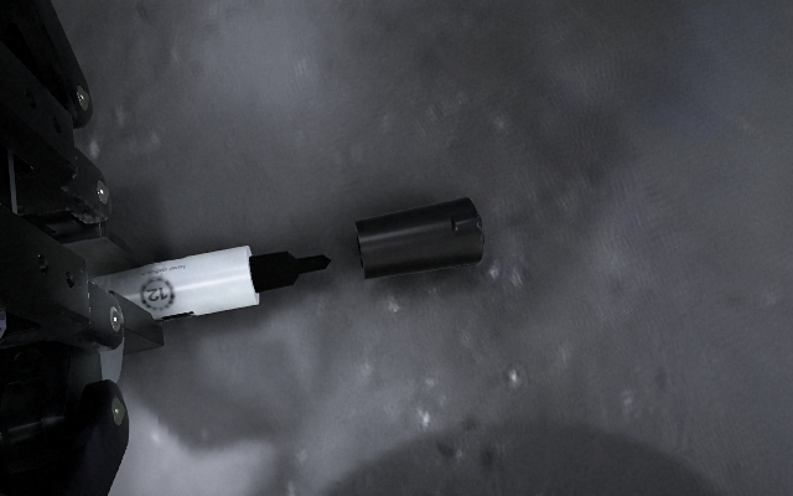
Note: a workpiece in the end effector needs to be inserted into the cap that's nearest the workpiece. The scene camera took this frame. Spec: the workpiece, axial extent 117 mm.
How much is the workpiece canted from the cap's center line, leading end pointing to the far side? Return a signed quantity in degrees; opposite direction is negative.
1

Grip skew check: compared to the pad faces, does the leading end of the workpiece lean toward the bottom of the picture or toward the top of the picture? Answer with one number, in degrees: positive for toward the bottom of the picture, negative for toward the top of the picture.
1

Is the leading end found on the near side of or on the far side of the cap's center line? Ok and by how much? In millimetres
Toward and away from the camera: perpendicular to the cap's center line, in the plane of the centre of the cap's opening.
Hard to tell from this view: probably between 13.0 mm to the near side and 16.0 mm to the far side. A closer look or another angle would help.
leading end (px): (331, 260)
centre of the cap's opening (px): (359, 250)
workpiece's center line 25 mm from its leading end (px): (237, 277)
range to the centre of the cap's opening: 17.0 cm
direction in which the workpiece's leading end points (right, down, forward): [0.98, -0.18, 0.11]
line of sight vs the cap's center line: 87°
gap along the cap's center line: 7.8 mm
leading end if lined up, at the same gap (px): (330, 255)
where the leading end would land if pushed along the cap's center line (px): (360, 255)
